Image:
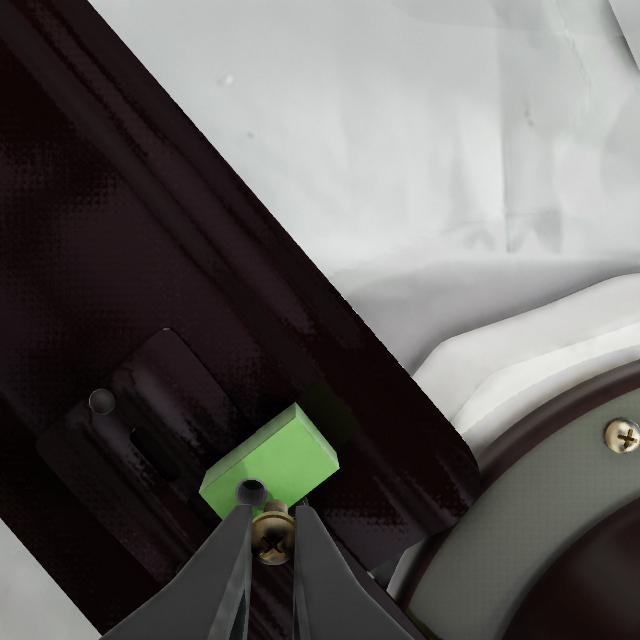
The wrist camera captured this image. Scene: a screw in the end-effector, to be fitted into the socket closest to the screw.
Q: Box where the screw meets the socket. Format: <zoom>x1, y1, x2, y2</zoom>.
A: <zoom>200, 460, 320, 580</zoom>
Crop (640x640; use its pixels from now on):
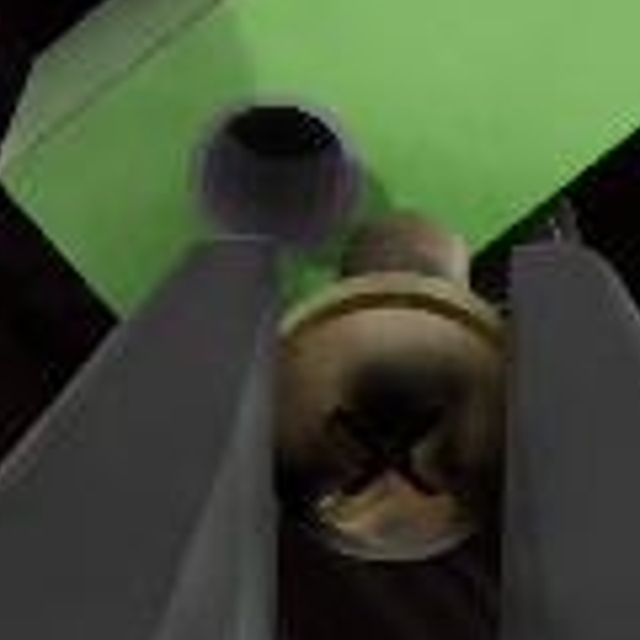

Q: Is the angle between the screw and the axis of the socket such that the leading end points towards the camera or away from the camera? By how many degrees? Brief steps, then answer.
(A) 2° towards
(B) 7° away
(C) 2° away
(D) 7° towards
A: Leading end at (405, 260)
10 mm back along its center line: (392, 416)
If it were straight, that would be at (398, 385)
The difference has a component of 32.0 px away from the camera
At about 26.95 px/mm, that's 32.0 / 26.95 = 1.2 mm
Its rear end leans asin(1.2 / 10) = 7° that way, so its leading end points towards the camera
Answer: D

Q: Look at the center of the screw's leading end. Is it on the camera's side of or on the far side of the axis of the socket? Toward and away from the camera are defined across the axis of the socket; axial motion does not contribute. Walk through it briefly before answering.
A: Leading end at (405, 260), socket at (274, 175)
Gap along the axis ≈ 2.9 mm
Pushed straight in, it lands at (407, 227)
Its miss has a component of 40.4 px away from the camera
Scale that way ≈ 24.48 px/mm
Offset = 40.4 / 24.48 = 1.7 mm
Answer: far side
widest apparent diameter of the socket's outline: 148 px
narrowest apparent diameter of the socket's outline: 138 px
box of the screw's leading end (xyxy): [341, 202, 470, 317]
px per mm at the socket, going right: 25.8
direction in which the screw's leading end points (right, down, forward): [-0.02, -0.25, 0.97]
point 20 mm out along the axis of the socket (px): (234, 427)
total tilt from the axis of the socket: 7°
